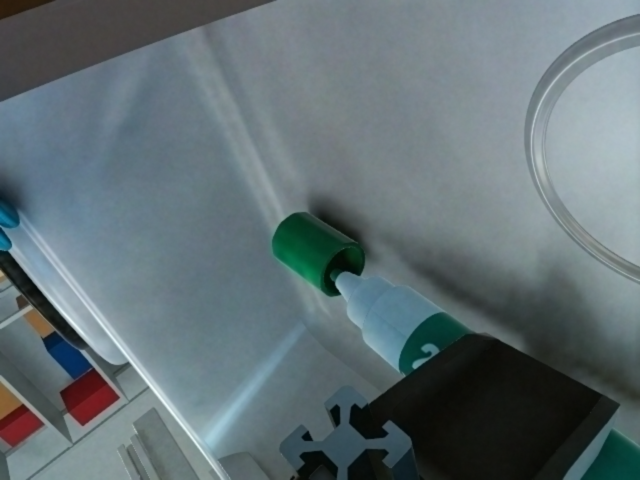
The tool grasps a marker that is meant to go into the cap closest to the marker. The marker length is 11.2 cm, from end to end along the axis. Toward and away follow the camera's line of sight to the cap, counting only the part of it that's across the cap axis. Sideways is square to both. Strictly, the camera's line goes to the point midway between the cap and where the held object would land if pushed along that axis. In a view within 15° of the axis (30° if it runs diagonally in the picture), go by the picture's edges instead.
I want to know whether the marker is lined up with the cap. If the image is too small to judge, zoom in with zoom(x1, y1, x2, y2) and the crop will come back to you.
zoom(280, 220, 440, 380)
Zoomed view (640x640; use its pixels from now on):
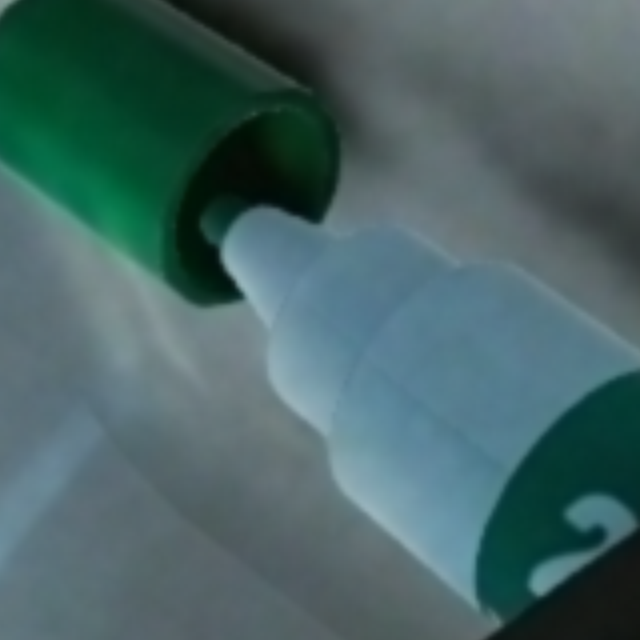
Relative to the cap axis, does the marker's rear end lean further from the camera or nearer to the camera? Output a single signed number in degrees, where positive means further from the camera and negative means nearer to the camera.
-1
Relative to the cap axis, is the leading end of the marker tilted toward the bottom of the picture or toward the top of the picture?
Up
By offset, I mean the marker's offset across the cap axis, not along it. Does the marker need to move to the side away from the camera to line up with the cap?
Yes
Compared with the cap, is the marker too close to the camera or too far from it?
Too close
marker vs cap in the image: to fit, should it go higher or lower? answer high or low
high
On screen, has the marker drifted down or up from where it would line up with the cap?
Down
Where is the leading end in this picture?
[217, 212]
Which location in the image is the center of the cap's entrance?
[255, 201]
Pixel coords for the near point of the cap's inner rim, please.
[202, 165]
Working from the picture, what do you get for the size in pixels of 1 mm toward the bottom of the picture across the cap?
14.3
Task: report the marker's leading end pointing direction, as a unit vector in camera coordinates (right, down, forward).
[-0.59, -0.43, 0.68]
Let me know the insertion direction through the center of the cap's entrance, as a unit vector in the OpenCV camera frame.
[-0.63, -0.40, 0.67]
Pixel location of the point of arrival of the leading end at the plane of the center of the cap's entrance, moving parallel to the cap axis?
[209, 207]
